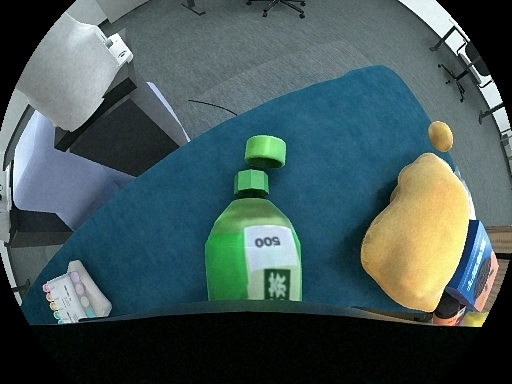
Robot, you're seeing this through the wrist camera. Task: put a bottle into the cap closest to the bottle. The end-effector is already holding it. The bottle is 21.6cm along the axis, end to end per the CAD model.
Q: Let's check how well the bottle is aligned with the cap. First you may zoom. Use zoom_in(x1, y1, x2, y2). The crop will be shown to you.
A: zoom_in(190, 140, 340, 290)
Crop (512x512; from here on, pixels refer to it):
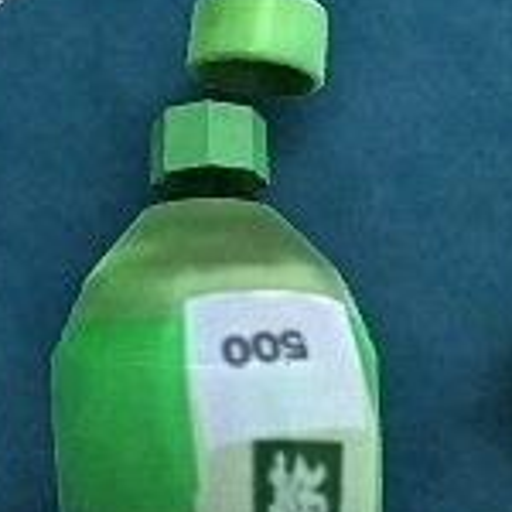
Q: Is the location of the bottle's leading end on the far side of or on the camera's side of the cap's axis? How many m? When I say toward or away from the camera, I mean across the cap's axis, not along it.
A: Unclear from this view: probably between 0.0030 m to the camera's side and 0.0080 m to the far side. I'd look again from closer, or from another side.
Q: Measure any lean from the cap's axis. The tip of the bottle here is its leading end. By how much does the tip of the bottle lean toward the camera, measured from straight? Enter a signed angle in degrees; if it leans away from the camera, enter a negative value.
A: -10°
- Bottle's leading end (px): [208, 123]
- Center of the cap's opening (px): [254, 78]
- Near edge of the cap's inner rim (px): [259, 59]
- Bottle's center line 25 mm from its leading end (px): [210, 231]
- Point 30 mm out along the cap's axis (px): [240, 213]
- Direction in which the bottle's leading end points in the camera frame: [-0.02, -0.95, 0.30]
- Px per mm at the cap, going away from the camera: 1.3
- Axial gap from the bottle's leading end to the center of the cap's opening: 0.0101 m
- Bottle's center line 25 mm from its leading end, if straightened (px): [195, 233]
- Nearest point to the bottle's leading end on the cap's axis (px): [250, 122]
